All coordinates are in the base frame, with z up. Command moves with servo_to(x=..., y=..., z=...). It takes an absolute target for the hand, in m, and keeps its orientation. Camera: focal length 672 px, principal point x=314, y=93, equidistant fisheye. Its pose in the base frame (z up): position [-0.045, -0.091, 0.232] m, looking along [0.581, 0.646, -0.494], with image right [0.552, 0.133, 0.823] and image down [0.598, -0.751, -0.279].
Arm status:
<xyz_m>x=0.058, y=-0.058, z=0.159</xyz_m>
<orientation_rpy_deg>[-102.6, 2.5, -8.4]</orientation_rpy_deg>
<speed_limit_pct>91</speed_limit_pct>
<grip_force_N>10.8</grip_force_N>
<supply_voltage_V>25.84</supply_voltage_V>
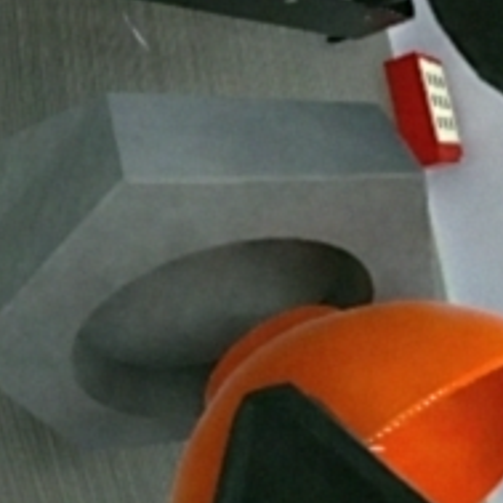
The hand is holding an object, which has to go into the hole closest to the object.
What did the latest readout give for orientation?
[-102.6, 2.5, -8.4]
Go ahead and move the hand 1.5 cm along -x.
servo_to(x=0.043, y=-0.058, z=0.159)
